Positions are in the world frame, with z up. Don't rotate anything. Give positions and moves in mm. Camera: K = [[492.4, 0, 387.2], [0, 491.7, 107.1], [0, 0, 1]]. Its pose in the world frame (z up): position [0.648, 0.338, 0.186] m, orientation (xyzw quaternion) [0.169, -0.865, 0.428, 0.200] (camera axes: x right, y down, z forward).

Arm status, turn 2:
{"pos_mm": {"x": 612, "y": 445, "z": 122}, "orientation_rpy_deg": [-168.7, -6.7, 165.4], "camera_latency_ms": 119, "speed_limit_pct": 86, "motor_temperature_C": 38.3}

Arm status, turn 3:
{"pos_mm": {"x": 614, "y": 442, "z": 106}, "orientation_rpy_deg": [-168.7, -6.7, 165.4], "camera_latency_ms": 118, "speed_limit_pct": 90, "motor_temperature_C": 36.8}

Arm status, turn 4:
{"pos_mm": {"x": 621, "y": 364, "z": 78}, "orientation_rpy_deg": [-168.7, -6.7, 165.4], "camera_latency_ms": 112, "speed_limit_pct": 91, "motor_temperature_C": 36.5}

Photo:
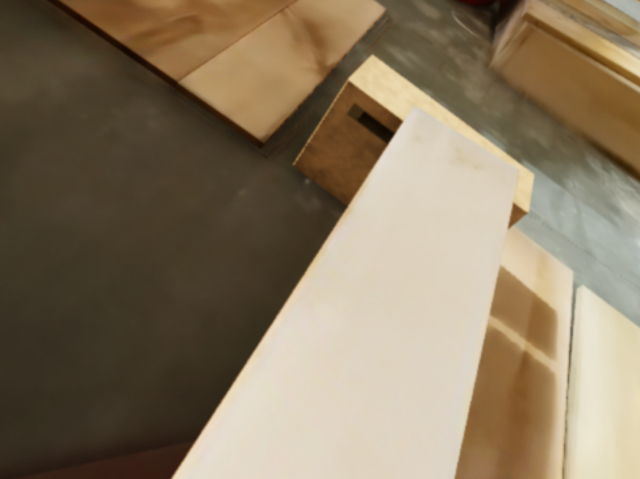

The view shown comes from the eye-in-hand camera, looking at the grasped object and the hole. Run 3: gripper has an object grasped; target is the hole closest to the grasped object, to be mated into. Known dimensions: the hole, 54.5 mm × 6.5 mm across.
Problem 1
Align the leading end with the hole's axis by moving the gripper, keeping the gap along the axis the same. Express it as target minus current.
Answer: {"x": 15, "y": -4, "z": -23}

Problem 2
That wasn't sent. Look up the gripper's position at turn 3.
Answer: {"x": 614, "y": 442, "z": 106}
